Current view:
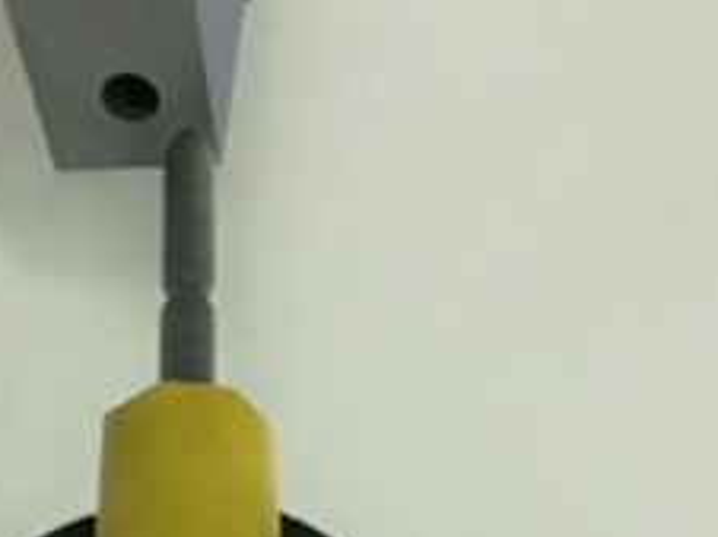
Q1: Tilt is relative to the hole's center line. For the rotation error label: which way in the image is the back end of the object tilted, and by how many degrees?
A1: Right, 4.8°
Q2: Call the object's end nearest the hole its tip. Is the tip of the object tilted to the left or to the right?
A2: The tip is tilted to the left.
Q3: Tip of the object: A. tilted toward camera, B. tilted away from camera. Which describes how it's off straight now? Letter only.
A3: B
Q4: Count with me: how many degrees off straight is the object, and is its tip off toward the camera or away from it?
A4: 10.5 degrees, away from the camera.
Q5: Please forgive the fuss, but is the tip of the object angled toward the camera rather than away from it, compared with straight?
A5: No
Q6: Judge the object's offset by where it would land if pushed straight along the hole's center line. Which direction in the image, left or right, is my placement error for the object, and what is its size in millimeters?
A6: Right, 7.7 mm
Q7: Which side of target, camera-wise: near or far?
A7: Far.
